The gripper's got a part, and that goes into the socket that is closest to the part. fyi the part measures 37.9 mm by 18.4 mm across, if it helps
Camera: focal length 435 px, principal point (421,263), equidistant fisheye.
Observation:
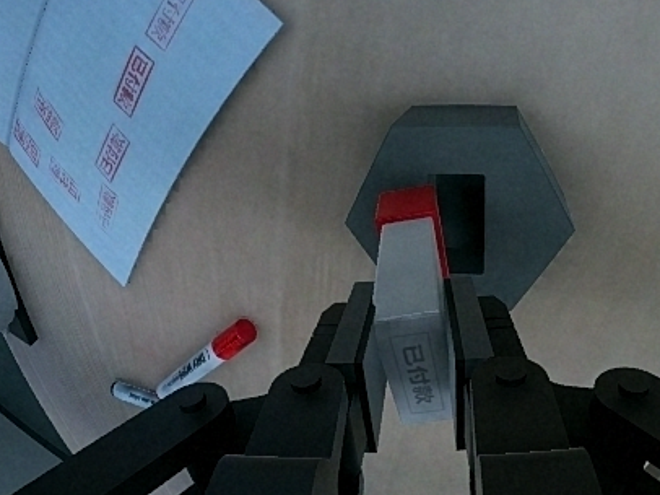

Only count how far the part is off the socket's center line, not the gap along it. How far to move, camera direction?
6.1 mm toward the camera.
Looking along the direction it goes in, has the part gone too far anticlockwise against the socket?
Yes
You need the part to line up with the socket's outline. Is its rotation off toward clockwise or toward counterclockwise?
It's off toward counterclockwise.
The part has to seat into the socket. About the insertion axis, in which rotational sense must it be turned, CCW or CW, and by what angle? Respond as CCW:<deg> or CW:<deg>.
CW:7
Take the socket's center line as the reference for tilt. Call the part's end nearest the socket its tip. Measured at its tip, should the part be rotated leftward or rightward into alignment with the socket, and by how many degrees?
Rightward, 10°
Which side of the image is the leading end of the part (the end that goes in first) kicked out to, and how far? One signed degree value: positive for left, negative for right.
10°
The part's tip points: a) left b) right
a
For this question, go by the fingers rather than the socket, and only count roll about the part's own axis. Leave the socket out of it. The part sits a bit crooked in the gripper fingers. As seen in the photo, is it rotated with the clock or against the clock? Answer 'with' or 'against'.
against
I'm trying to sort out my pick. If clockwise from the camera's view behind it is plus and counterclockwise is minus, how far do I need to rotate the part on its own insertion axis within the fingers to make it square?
7°
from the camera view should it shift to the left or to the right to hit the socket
to the right
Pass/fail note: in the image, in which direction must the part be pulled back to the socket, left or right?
Right
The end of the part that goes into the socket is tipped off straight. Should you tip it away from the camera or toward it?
toward
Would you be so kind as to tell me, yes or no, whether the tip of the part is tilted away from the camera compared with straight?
Yes
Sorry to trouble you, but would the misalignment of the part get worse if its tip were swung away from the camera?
Yes
